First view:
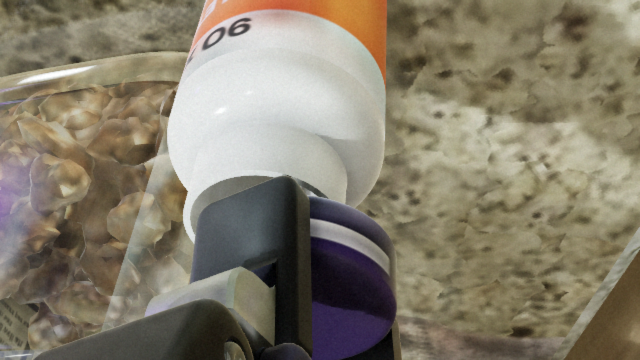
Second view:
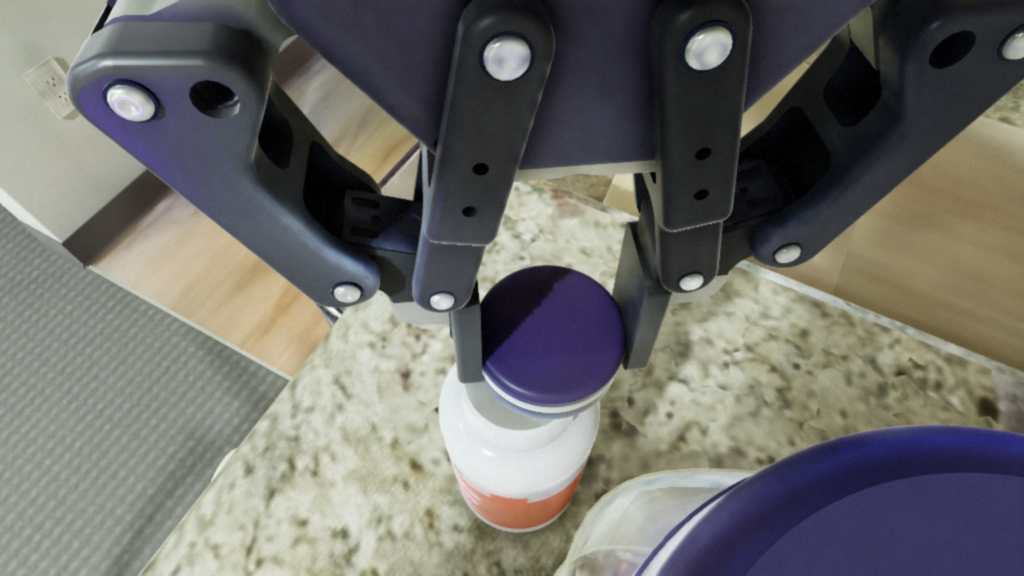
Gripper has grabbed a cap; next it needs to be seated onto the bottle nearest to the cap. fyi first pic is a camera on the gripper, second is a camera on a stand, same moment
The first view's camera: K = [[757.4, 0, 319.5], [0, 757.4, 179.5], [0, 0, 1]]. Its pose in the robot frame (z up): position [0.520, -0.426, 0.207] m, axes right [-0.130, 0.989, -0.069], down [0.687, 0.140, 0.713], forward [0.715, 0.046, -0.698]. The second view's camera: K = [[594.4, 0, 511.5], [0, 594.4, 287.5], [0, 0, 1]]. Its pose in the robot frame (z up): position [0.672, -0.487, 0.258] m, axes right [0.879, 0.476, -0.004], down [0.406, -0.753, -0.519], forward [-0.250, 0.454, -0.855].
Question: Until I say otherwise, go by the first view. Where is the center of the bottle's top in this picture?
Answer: [263, 226]
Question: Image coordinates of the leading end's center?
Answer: [302, 255]
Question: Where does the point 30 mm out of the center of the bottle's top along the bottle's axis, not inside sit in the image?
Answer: [243, 350]
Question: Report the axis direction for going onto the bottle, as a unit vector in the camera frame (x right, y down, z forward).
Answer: [0.07, -0.71, 0.70]
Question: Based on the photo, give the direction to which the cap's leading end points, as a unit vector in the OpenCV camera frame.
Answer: [0.07, -0.73, 0.68]
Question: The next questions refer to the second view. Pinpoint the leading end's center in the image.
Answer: [546, 350]
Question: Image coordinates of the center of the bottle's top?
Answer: [519, 376]
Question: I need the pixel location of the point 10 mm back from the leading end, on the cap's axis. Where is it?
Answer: [549, 335]
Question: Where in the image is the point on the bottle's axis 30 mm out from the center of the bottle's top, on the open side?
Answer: [520, 326]
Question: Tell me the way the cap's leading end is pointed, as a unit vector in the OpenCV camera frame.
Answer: [-0.02, 0.51, 0.86]
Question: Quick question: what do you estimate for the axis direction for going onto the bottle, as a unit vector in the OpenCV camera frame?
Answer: [0.00, 0.52, 0.86]
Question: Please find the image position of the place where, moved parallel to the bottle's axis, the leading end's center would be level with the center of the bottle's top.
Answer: [546, 355]
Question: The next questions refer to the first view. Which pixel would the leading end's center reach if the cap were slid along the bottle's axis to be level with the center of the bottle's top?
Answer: [303, 243]
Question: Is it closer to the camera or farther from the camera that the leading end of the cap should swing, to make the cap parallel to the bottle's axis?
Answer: farther
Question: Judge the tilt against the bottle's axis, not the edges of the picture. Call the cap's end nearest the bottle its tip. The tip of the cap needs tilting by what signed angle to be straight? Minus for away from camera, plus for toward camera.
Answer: -2°
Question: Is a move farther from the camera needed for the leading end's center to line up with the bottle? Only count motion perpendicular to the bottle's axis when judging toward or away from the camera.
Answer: no
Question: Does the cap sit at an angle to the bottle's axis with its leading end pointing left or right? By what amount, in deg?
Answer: 0°
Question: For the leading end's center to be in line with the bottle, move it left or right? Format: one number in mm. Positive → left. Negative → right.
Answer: 9.0
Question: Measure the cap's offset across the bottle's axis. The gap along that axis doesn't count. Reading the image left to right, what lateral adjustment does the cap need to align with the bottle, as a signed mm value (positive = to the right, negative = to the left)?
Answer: -9.0 mm
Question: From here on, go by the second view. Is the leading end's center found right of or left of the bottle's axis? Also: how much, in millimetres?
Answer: 7.0 mm right
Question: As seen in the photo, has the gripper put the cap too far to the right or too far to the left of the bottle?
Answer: It has put it too far to the right.
